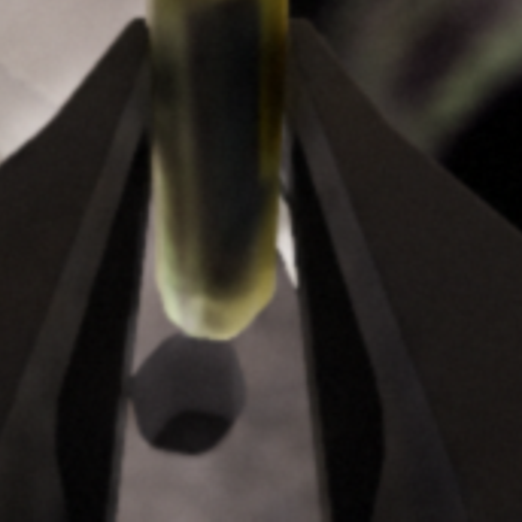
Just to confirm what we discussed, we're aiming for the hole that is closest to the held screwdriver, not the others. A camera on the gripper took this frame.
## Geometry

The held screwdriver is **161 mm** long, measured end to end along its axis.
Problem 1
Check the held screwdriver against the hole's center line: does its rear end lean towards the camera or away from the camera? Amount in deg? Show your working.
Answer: If it were straight, the held screwdriver would be seen about 30° from end-on
It's seen about 38° from end-on
Its rear end leans 38 - 30 = 8° away from the camera, so its leading end points towards the camera
=> Away, 8°
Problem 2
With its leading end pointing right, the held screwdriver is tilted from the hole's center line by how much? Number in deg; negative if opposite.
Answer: -1
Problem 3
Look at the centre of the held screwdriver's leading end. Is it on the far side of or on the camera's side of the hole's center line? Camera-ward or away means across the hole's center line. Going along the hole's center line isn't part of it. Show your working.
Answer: Leading end at x=215, y=306, hole at x=188, y=389
Gap along the axis ≈ 39.8 mm
Pushed straight in, it lands at x=219, y=425
Its miss has a component of 38.2 px towards the camera
Scale that way ≈ 5.54 px/mm
Offset = 38.2 / 5.54 = 6.9 mm
=> Camera's side
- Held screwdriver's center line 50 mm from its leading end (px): x=214, y=61
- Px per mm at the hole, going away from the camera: 5.3
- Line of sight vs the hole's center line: 26°
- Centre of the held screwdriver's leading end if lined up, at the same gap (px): x=180, y=270
